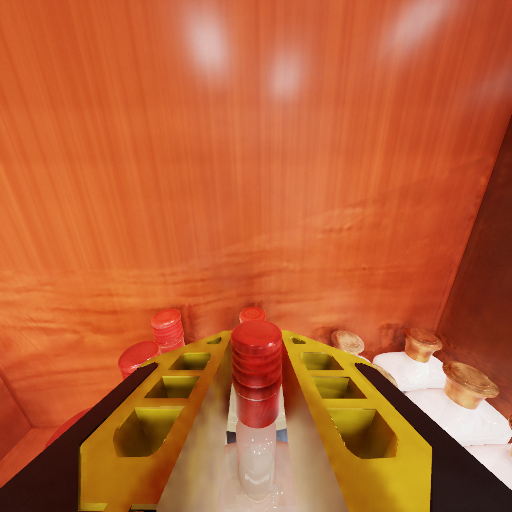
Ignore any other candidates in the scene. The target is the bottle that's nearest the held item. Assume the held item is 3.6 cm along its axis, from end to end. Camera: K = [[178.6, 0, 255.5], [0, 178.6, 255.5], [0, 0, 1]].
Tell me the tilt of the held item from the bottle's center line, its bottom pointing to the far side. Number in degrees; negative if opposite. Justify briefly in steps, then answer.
Bottom at (257, 405)
30 mm back along its center line: (256, 344)
If it were straight, that would be at (256, 354)
The difference has a component of 10.6 px to the far side
At about 1.88 px/mm, that's 10.6 / 1.88 = 5.6 mm
Its top leans asin(5.6 / 30) = 11° that way, so its bottom points to the near side
Answer: -11
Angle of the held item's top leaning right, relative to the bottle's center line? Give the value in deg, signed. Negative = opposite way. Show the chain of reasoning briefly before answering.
Bottom at (257, 405)
30 mm back along its center line: (256, 344)
If it were straight, that would be at (256, 354)
The difference has a component of 0.8 px right
At about 2.35 px/mm, that's 0.8 / 2.35 = 0.3 mm
Its top leans asin(0.3 / 30) = 1° that way, so its bottom points left
Answer: 1
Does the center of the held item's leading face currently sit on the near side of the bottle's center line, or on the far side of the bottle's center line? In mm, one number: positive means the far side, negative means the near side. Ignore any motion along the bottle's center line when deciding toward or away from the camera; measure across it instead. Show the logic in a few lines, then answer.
Bottom at (257, 405), bottle at (256, 428)
Gap along the axis ≈ 9.1 mm
Pushed straight on, it lands at (257, 418)
Its miss has a component of 9.4 px to the far side
Scale that way ≈ 2.56 px/mm
Offset = 9.4 / 2.56 = 3.7 mm
Answer: 3.7
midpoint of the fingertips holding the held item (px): (256, 339)
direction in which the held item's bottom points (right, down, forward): [0.01, 0.99, 0.12]
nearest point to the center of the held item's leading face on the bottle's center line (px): (255, 414)
